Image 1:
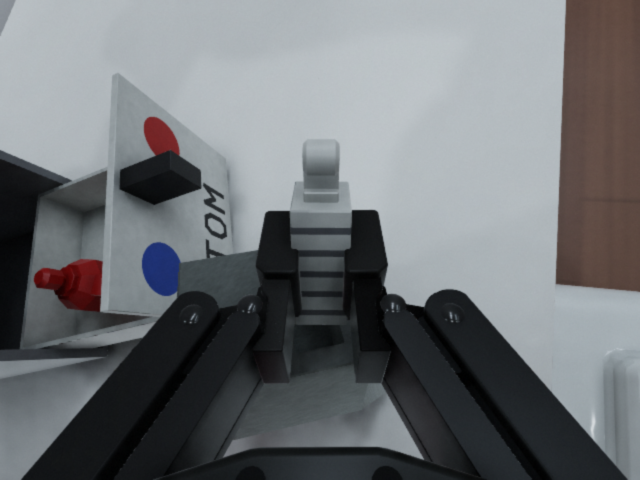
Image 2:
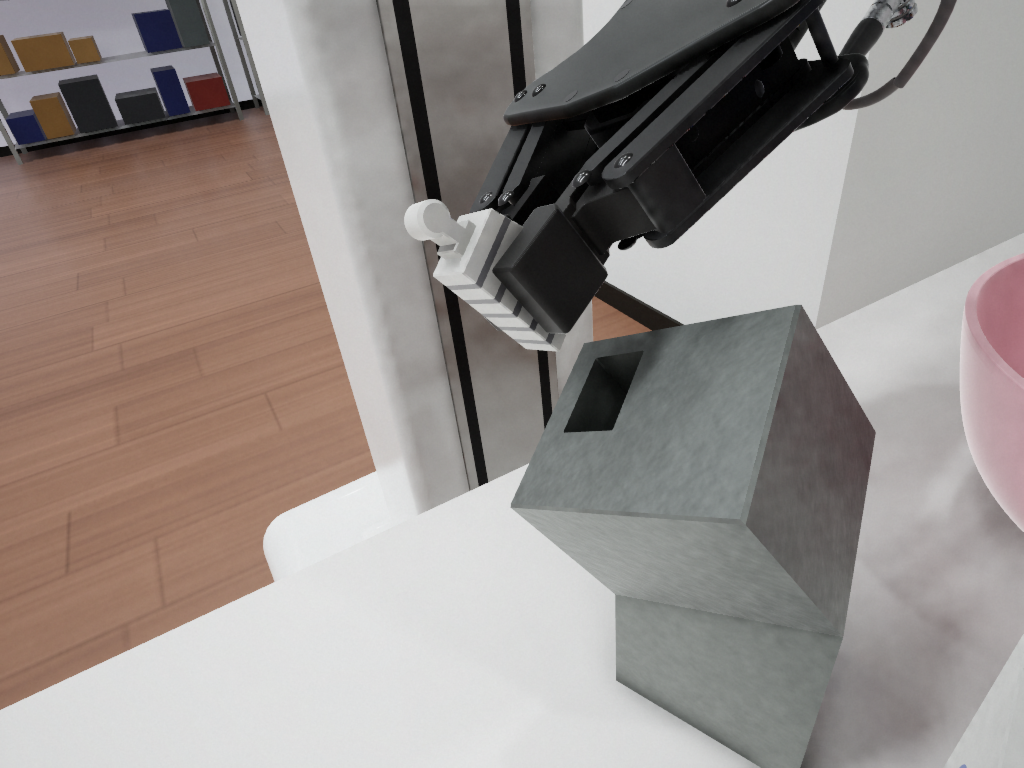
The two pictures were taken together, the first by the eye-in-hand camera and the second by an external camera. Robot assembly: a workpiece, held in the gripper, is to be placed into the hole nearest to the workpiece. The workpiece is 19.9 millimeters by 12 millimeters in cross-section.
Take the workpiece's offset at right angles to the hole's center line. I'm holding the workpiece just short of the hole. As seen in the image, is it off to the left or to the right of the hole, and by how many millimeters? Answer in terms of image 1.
To the right, 2.5 mm
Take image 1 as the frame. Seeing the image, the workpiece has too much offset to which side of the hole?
The right
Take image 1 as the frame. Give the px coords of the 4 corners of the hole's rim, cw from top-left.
(284, 289), (327, 281), (344, 342), (295, 353)
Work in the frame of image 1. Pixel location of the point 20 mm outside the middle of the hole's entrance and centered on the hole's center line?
(311, 275)
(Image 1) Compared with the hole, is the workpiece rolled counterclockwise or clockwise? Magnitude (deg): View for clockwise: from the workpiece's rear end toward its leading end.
13° clockwise
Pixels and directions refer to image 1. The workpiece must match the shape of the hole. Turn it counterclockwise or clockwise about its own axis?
counterclockwise
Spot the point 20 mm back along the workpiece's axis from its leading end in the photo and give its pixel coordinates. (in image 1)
(321, 227)
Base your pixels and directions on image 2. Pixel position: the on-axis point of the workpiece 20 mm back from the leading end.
(491, 263)
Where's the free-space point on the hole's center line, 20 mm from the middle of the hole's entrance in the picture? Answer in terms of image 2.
(552, 334)
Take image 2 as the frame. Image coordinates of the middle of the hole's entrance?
(603, 391)
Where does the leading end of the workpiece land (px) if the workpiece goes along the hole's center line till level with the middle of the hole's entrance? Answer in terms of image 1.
(321, 334)
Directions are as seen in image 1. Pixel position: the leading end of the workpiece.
(321, 295)
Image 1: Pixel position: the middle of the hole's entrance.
(312, 314)
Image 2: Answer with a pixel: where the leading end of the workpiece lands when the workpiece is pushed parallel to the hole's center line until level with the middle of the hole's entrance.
(609, 367)
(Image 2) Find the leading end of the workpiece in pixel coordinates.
(559, 309)
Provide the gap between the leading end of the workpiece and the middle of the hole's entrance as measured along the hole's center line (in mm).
20.4
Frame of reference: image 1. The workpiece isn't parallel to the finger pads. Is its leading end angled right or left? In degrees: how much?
1° left
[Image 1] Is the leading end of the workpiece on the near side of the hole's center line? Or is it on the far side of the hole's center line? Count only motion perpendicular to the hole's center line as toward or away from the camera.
near side
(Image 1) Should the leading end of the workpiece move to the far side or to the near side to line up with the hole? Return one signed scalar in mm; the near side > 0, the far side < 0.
-6.8
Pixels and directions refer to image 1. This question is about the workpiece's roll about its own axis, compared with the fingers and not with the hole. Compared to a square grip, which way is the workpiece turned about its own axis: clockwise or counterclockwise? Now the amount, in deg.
1° clockwise
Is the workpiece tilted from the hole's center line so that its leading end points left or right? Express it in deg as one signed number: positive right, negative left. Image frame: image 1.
-1
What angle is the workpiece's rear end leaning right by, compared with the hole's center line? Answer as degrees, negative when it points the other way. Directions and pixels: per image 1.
1
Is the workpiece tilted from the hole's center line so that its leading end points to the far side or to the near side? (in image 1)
near side
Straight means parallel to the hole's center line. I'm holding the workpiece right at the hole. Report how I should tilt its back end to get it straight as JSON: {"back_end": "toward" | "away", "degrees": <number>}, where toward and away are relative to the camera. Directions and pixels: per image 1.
{"back_end": "toward", "degrees": 14}
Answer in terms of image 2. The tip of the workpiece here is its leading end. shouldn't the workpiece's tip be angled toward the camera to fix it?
yes
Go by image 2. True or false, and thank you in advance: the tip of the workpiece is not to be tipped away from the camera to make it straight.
True
